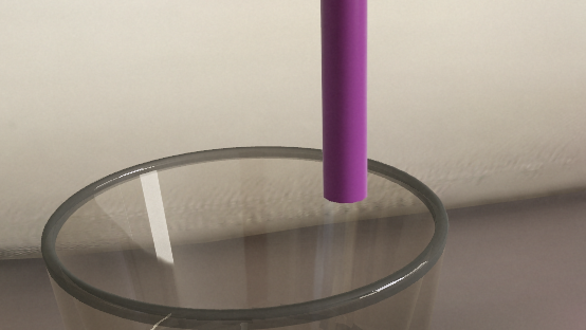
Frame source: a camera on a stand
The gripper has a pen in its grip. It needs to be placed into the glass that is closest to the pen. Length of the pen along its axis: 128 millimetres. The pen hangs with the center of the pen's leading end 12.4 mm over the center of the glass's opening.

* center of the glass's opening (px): [243, 212]
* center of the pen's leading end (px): [344, 194]
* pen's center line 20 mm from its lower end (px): [344, 94]
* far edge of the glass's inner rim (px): [249, 148]
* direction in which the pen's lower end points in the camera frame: [0.04, 0.94, 0.33]
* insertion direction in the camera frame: [0.05, 0.94, 0.33]
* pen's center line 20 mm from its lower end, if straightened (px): [343, 94]
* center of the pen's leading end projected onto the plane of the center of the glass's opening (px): [345, 252]

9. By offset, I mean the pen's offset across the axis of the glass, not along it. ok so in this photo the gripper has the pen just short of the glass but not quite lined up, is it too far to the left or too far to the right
too far to the right

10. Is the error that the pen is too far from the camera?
No

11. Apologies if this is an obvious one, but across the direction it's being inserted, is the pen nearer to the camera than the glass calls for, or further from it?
nearer
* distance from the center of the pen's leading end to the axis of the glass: 29.8 mm
